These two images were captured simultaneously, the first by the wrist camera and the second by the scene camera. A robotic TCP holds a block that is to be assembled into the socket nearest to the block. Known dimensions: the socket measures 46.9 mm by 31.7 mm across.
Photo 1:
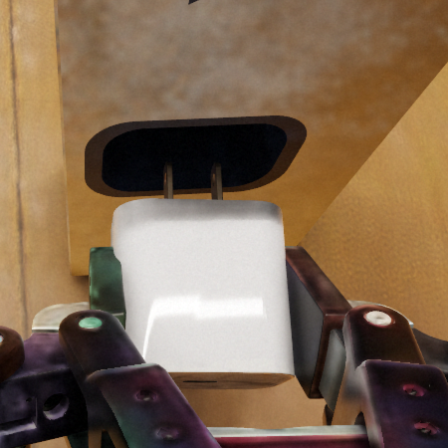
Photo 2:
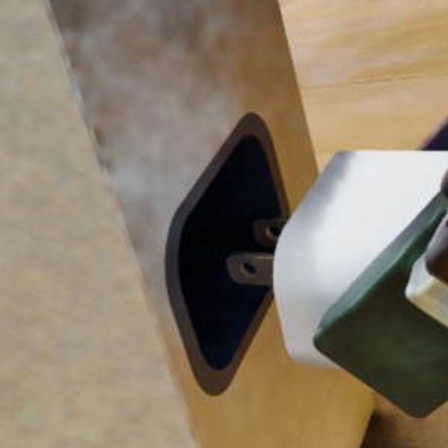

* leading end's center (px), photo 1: [191, 164]
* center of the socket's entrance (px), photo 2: [236, 246]
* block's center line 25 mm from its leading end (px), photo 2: [369, 255]
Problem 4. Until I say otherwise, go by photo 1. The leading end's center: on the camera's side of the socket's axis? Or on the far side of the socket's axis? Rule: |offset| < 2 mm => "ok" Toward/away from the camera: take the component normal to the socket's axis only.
ok
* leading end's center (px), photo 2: [242, 248]
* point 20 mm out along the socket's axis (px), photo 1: [199, 230]
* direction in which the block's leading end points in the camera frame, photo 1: [0.00, -0.97, 0.24]
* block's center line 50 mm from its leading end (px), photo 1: [199, 351]
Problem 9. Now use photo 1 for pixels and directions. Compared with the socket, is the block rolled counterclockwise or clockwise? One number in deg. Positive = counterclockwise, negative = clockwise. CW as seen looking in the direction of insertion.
-1
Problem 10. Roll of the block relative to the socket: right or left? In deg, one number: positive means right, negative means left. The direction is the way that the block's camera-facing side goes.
1
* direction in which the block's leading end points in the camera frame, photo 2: [-0.87, -0.02, 0.49]
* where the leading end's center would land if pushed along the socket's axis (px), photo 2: [237, 248]
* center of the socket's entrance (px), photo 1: [191, 160]
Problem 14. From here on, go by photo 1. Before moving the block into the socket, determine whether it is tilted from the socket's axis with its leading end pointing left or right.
right
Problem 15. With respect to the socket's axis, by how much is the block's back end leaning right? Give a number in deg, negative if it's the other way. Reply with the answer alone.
-4
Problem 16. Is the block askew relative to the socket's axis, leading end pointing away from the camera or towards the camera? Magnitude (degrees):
towards, 1°
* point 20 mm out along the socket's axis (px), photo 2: [337, 245]
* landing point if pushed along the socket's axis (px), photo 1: [191, 161]
